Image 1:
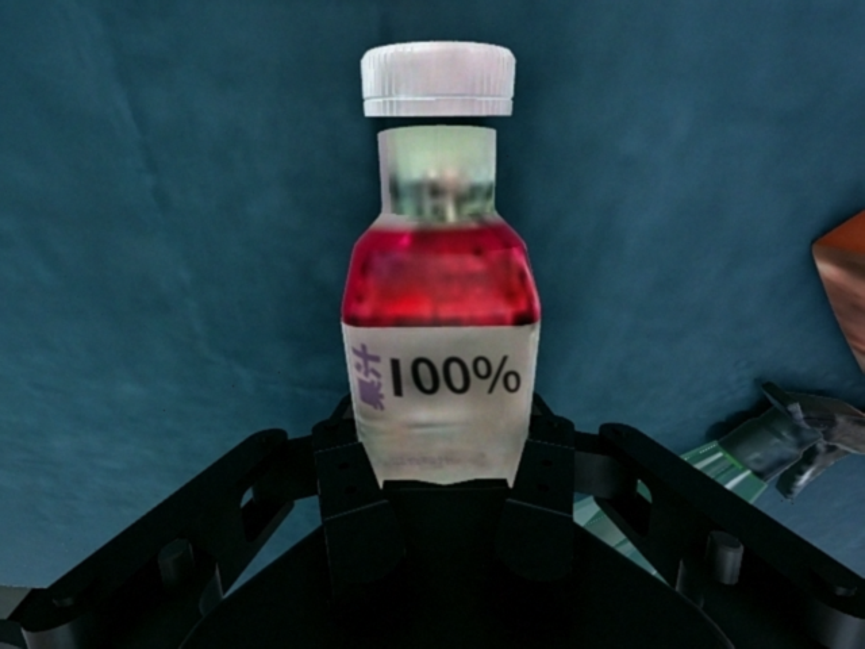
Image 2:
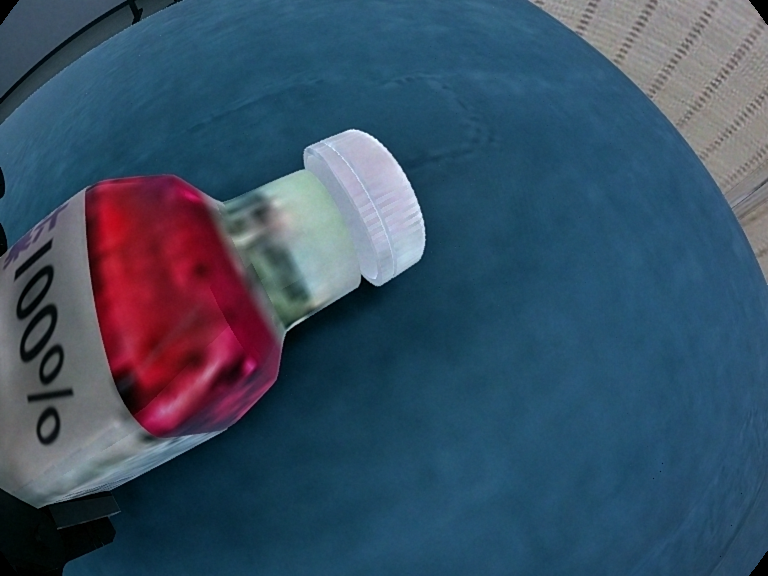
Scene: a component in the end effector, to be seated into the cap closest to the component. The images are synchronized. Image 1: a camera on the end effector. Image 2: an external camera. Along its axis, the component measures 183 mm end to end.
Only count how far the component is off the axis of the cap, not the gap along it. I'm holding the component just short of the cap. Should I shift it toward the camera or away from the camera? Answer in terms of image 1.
I should shift it toward the camera.

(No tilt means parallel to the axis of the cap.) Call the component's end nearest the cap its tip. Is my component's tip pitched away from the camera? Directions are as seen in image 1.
Yes.
